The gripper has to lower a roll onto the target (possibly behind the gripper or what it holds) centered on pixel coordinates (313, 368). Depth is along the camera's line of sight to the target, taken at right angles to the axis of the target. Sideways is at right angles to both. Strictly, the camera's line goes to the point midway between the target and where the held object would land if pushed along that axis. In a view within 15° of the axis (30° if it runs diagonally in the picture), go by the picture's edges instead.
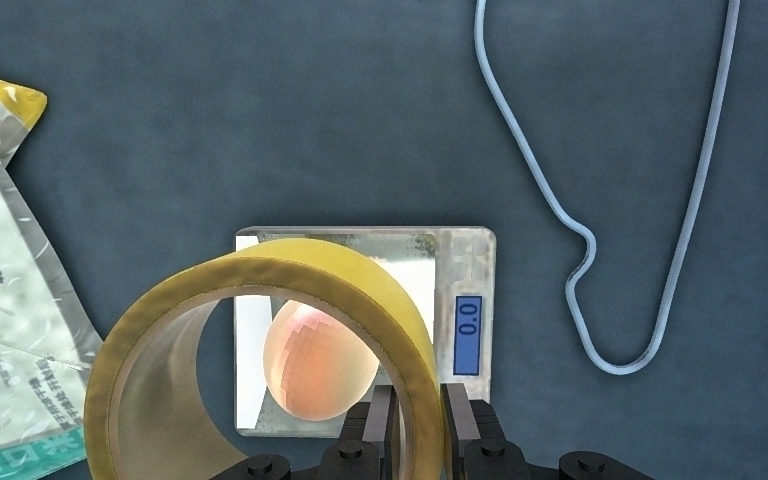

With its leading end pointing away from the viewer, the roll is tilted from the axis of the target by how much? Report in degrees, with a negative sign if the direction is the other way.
-1

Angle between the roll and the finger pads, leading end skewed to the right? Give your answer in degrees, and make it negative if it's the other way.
0

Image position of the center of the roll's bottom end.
x=300, y=371

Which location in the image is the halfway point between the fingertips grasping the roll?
x=420, y=426

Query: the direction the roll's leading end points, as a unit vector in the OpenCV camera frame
[0.06, -0.10, 0.99]

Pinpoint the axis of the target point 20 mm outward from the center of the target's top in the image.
x=302, y=388

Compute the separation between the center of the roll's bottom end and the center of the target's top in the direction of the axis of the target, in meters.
0.0037

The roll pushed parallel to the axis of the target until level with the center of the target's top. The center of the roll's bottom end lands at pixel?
x=302, y=368

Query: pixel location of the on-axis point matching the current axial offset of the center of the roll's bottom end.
x=311, y=372

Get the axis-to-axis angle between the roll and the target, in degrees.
1
